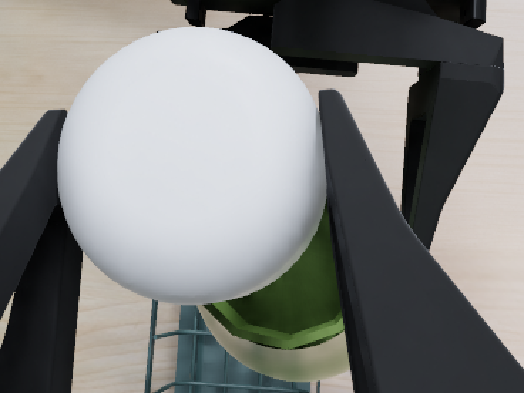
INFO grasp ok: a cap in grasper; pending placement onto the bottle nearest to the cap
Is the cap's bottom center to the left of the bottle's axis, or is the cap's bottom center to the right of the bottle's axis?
Left
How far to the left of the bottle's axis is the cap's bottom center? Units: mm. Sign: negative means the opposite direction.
13
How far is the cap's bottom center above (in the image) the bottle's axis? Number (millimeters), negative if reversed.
11
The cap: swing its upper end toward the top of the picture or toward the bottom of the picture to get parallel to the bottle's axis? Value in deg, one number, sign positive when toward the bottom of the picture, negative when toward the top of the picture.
-1
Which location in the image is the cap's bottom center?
(209,174)
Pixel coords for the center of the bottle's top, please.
(280,236)
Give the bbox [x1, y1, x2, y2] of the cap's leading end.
[92, 60, 327, 302]
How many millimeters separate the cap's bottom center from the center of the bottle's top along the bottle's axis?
Hard to tell from nearly end-on: probably 0 to 11 mm. A side view would help.
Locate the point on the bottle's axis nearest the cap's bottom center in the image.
(279,234)
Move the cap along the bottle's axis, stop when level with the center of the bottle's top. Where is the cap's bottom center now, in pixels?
(212,178)
